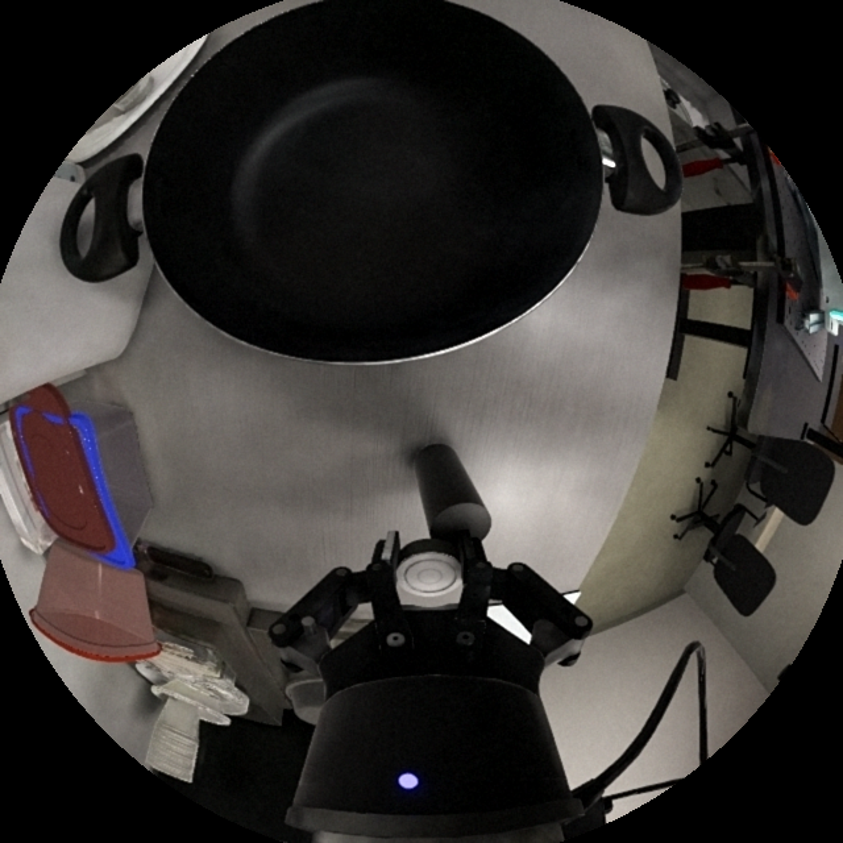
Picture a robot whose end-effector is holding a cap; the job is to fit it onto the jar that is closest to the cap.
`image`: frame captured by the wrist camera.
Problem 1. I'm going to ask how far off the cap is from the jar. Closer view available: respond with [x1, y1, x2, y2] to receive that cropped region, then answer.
[330, 450, 560, 680]
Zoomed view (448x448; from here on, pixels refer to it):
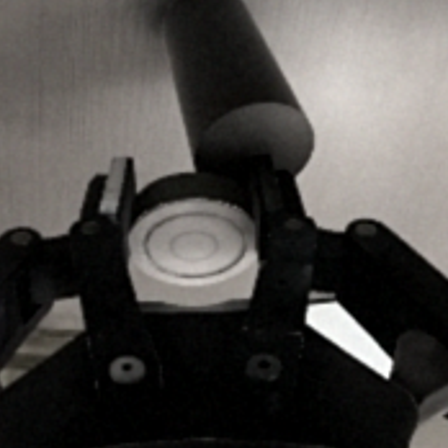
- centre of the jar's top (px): [255, 154]
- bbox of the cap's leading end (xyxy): [129, 171, 256, 256]
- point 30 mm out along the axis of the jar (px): [280, 219]
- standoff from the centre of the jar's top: 9.9 mm
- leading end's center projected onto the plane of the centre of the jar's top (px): [188, 196]
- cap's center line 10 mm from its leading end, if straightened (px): [197, 239]
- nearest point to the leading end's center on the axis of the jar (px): [263, 174]
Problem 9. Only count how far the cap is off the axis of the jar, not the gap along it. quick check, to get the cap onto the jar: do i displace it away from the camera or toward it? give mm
toward the camera, 10.2 mm
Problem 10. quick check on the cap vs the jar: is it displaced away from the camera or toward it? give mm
away from the camera, 10.2 mm
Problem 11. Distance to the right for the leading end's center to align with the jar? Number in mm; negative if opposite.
24.9
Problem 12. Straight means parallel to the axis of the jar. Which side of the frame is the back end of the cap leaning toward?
Left
